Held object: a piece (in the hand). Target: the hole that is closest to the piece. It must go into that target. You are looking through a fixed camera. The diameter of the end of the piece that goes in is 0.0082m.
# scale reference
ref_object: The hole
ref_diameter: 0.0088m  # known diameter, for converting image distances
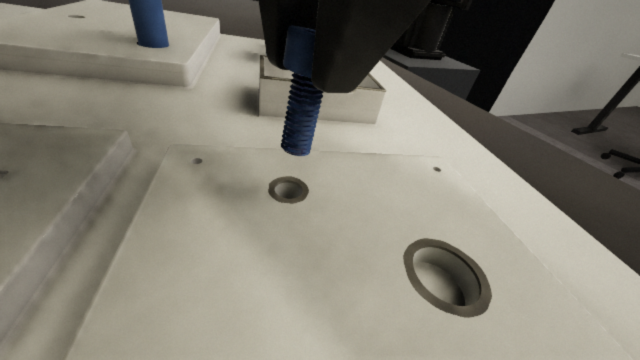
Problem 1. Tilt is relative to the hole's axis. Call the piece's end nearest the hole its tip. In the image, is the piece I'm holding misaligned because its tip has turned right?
No
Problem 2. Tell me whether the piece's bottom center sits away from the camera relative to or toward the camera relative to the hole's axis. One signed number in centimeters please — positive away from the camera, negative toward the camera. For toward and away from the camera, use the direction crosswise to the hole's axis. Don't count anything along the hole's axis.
-0.16
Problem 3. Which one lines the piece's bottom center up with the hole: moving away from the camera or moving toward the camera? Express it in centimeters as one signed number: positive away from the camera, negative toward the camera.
0.16
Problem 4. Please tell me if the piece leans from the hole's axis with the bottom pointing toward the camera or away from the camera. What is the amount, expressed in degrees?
Toward, 4°
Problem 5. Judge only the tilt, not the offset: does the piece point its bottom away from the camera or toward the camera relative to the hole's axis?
Toward
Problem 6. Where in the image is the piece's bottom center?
(295, 148)
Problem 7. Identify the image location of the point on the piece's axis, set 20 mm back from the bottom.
(310, 72)
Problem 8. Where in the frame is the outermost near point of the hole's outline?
(287, 198)
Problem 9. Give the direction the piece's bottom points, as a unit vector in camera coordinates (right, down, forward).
[-0.22, 0.82, 0.53]
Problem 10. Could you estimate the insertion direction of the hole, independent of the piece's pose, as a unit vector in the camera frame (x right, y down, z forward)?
[-0.16, 0.78, 0.61]
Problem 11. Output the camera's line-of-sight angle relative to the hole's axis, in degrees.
50°
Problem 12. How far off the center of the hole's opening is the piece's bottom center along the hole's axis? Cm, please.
1.58 cm
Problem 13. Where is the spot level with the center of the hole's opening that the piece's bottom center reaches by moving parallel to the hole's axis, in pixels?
(289, 192)
